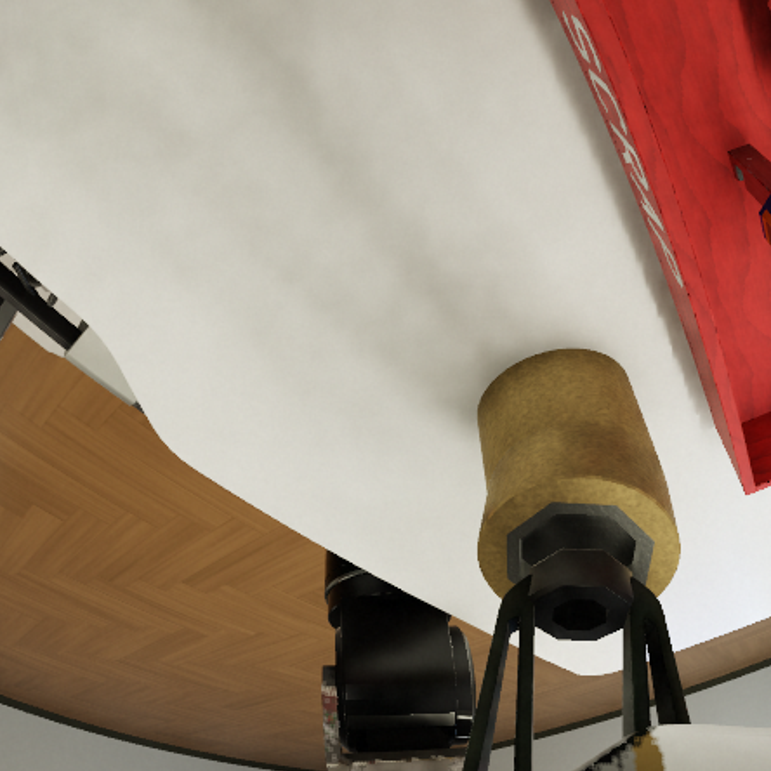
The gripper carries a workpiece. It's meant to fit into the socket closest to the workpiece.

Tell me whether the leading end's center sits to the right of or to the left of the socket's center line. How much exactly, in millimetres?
right, 0.1 mm
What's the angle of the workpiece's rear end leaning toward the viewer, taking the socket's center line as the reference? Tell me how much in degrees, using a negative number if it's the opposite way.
-7
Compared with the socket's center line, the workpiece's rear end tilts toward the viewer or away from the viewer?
away
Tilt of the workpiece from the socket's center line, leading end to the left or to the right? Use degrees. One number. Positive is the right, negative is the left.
0
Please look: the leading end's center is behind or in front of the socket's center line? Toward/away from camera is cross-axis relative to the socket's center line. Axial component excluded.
behind
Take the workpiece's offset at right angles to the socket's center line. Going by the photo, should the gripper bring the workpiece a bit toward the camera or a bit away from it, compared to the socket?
A bit toward the camera, 2.0 mm.
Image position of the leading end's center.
x=579, y=579
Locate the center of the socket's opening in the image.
x=579, y=561
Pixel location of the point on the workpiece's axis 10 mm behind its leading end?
x=580, y=612
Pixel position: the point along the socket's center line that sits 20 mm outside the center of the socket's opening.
x=579, y=621
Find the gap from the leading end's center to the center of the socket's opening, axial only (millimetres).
4.4 mm
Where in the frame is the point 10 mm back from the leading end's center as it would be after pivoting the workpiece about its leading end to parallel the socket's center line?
x=580, y=609
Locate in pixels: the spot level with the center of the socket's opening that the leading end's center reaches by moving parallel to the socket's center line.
x=579, y=566
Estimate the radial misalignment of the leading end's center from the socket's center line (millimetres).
2.0 mm
